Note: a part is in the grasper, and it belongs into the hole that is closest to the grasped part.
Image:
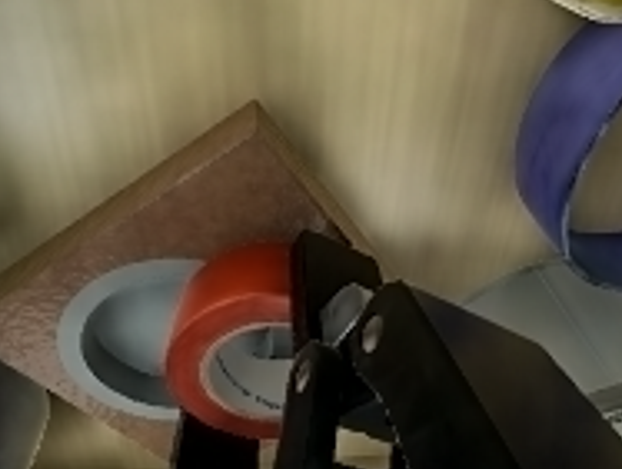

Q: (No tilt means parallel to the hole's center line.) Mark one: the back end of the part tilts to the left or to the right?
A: left

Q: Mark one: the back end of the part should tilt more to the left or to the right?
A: right

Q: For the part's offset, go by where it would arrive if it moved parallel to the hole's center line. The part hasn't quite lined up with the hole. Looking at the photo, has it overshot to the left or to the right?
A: It has overshot to the right.

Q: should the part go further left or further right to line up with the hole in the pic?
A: further left

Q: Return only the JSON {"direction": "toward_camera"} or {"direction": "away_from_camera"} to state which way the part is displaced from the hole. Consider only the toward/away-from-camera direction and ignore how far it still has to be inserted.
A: {"direction": "toward_camera"}

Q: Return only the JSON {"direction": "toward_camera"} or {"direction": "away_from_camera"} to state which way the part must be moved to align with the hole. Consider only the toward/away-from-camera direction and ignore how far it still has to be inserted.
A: {"direction": "away_from_camera"}
